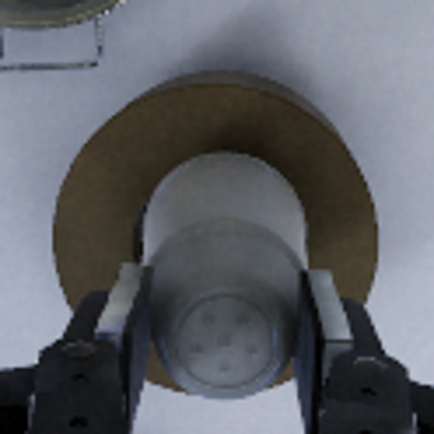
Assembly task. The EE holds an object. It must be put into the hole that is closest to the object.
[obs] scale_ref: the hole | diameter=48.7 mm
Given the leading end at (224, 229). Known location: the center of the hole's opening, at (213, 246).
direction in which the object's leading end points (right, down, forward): [0.00, -0.22, 0.98]
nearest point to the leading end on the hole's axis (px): (211, 257)
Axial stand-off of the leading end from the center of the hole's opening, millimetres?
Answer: Can't tell exactly at this size: about 0 to 18 mm. A closer look would settle it.
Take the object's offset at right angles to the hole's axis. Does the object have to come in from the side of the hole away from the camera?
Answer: No
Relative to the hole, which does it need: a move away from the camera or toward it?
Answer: away
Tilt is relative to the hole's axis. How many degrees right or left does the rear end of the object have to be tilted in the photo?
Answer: 3.1° left.
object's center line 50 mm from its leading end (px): (225, 300)
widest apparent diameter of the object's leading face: 160 px
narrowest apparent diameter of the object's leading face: 152 px
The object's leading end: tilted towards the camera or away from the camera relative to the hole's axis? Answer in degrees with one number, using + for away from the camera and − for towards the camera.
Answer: -1.0
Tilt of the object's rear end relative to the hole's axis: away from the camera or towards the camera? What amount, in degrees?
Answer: away, 1.0 degrees
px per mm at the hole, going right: 3.4
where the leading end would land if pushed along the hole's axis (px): (225, 219)
